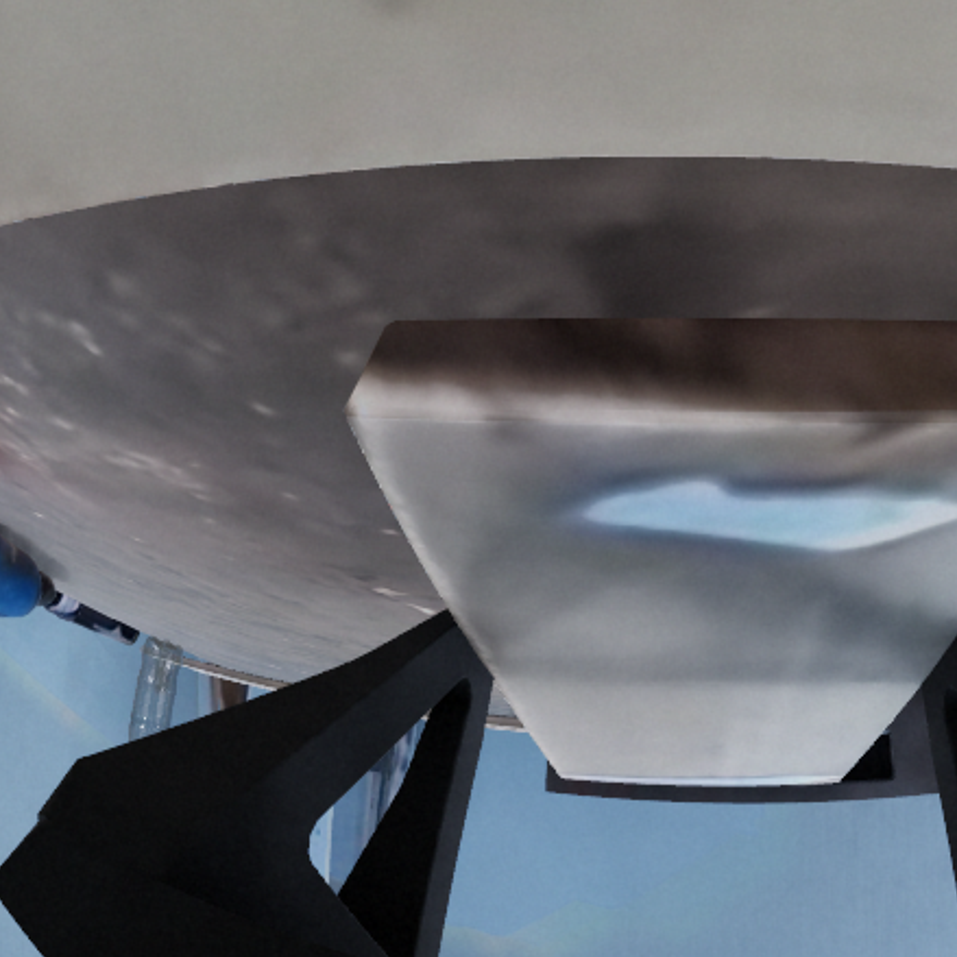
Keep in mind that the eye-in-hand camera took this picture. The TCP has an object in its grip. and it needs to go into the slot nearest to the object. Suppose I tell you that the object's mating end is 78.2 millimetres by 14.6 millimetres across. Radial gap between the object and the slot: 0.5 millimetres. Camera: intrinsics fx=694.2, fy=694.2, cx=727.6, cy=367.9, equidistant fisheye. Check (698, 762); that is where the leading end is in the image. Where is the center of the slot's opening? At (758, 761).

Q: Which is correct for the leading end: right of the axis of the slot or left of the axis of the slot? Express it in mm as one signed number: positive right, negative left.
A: -14.6
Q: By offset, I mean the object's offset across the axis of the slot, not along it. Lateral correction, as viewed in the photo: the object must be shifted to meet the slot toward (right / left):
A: Right
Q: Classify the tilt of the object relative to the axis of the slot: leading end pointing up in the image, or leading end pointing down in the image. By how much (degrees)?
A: down, 13.3°
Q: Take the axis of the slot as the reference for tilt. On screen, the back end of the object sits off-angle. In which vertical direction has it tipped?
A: Up
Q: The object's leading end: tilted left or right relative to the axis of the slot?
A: left
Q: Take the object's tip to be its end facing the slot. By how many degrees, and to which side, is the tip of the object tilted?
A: 13.1° to the left
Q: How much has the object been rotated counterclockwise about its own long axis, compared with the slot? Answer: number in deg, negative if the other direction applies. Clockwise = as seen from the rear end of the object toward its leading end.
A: 1.4
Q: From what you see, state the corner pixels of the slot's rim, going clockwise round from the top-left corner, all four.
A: (630, 735), (892, 729), (895, 780), (628, 783)
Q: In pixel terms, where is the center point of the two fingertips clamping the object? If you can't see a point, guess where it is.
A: (708, 637)
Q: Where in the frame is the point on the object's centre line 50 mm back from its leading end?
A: (699, 709)
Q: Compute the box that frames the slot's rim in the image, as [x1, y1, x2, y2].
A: [628, 729, 895, 783]
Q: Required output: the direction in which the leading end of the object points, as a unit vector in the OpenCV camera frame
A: [-0.04, 0.72, 0.69]
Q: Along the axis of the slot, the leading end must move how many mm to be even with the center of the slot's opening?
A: Hard to tell from nearly end-on: probably 0 to 21 mm. A look from the side would settle it.
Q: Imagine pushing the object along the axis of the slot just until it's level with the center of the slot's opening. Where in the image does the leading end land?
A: (709, 762)
